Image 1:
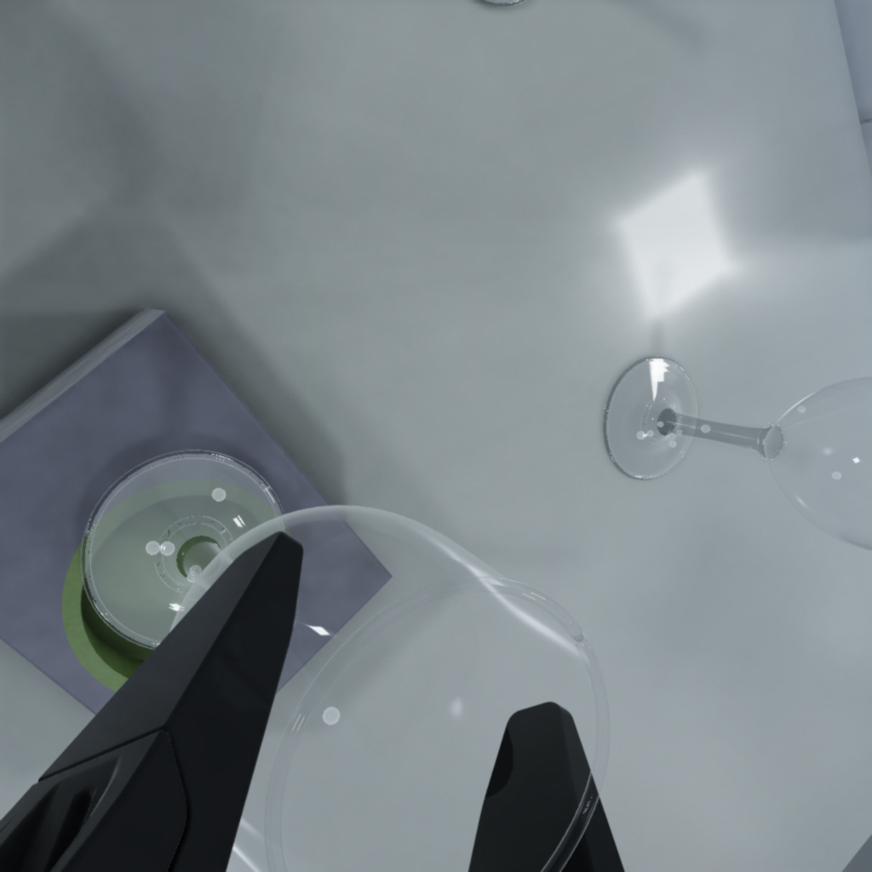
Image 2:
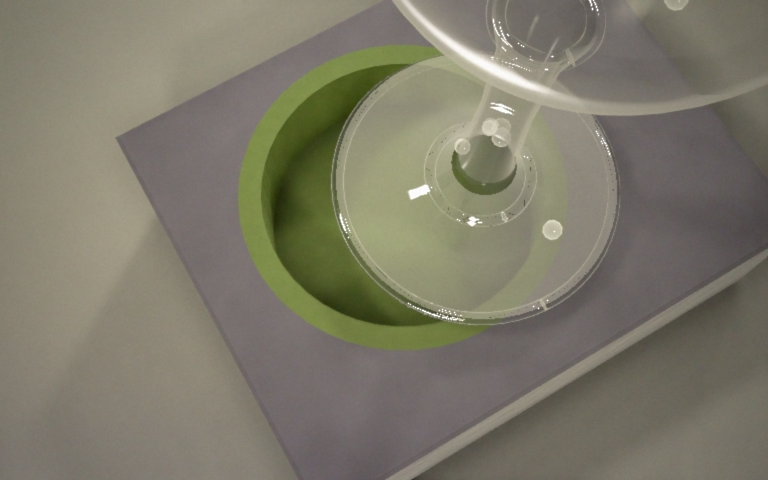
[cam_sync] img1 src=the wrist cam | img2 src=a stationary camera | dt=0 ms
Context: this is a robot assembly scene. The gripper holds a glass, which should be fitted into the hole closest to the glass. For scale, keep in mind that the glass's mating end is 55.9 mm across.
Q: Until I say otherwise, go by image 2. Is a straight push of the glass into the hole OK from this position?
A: No. Swing the glass's tail end 3° left and 3° away from the camera, pivoting on its leading end. Move the glass 14 mm left. Then slide it straight in.
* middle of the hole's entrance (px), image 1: [189, 592]
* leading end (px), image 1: [188, 548]
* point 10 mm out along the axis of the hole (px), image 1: [197, 604]
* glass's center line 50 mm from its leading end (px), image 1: [246, 596]
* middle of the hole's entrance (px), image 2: [402, 188]
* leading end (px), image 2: [476, 184]
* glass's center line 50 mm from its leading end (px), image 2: [524, 65]
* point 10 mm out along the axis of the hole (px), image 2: [402, 168]
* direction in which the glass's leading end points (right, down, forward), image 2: [-0.04, 0.28, 0.96]
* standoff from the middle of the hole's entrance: 5 mm
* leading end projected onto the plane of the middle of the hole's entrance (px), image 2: [474, 193]
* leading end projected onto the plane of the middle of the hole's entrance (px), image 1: [184, 544]
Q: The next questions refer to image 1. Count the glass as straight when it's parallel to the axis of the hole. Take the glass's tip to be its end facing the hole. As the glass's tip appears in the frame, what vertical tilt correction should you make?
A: Tip tilted up
